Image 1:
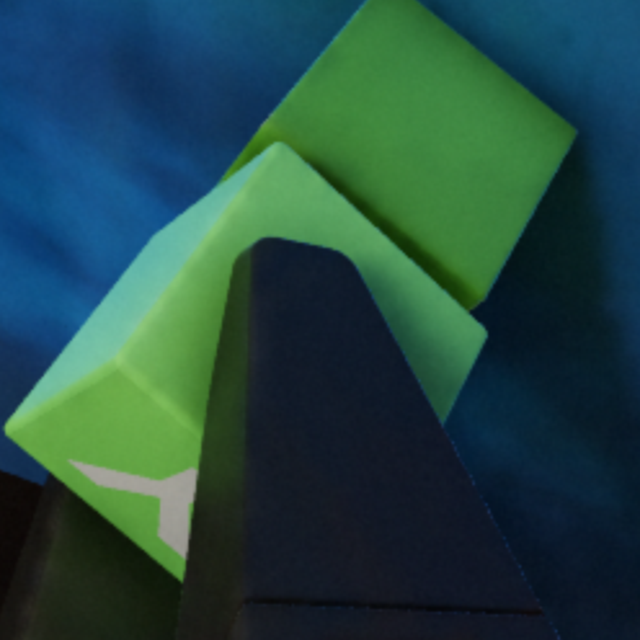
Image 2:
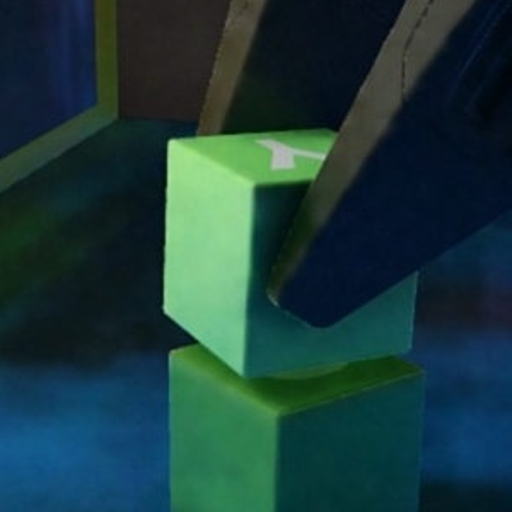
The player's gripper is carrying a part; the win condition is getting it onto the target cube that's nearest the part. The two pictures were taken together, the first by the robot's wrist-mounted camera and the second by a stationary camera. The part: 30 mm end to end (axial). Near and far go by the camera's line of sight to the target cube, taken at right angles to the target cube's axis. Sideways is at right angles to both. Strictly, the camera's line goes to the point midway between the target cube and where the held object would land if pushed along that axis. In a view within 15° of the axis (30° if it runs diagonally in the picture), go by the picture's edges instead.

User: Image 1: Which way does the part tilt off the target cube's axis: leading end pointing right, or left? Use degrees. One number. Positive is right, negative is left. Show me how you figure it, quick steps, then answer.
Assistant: Leading end at (312, 278)
20 mm back along its center line: (221, 419)
If it were straight, that would be at (217, 414)
The difference has a component of 5.9 px right
At about 10.06 px/mm, that's 5.9 / 10.06 = 0.6 mm
Its rear end leans asin(0.6 / 20) = 2° that way, so its leading end points left
=> -2
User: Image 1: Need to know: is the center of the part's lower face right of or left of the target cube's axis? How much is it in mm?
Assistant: right, 0.2 mm
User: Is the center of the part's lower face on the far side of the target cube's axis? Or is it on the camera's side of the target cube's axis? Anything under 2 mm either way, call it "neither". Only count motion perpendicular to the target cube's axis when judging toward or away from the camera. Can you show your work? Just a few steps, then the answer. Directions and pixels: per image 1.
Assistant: Image 1: leading end at (312, 278), target cube at (316, 270)
Image 2: leading end at (283, 332), target cube at (296, 358)
Let g be the gap along the axis, d the offset away from image 1's camera, and s the offset to the right in image 1
s ≈ 0.2 mm
In image 1 it looks 0.9 mm out along the axis: 0.82 g + 0.57 d = 0.9
In image 2 it looks 4.1 mm out along the axis: 0.92 g - 0.28 d + 0.27 s = 4.1
Solving: g = 3.4 mm, d = -3.3 mm
=> camera's side
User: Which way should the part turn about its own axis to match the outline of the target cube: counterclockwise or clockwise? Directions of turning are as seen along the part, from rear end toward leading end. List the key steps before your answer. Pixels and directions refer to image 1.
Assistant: Across its leading end, its midline runs from (212, 188) to (409, 366)
Matched to the target cube, that would run from (204, 196) to (419, 360)
So it's rolled about 9° clockwise
=> counterclockwise
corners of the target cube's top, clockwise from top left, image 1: (263, 121), (487, 302), (360, 396), (170, 244)
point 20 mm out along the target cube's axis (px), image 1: (224, 401)
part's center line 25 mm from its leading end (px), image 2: (292, 183)
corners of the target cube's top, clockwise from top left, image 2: (166, 348), (310, 312), (429, 368), (278, 414)
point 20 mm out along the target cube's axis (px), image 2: (299, 239)
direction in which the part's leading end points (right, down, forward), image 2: [-0.04, 0.95, 0.30]
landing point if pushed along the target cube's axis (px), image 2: (283, 352)
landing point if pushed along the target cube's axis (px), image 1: (327, 258)
